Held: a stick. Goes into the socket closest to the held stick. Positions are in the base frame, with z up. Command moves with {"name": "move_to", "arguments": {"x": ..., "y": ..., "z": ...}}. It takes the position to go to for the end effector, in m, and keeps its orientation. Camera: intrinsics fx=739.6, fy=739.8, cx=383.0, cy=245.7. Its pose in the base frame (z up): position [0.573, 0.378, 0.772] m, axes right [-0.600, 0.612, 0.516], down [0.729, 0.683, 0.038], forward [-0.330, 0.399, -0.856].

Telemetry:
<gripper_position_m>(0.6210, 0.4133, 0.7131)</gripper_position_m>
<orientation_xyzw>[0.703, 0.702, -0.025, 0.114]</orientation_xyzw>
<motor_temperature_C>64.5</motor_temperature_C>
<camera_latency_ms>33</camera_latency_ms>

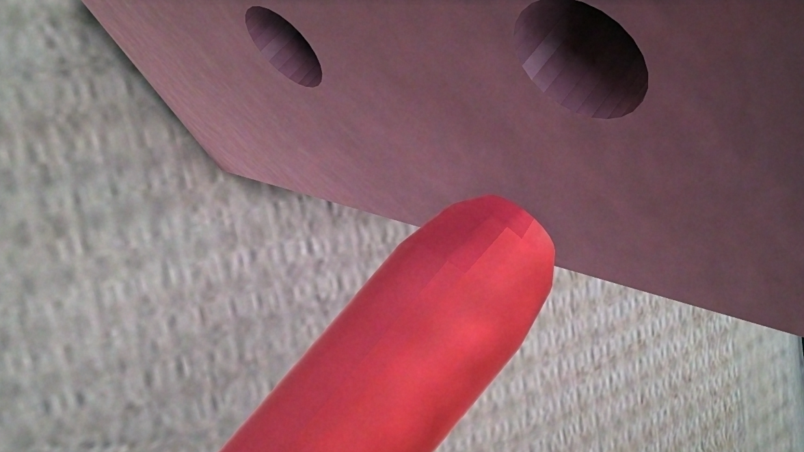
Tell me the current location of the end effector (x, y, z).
(0.6210, 0.4133, 0.7131)
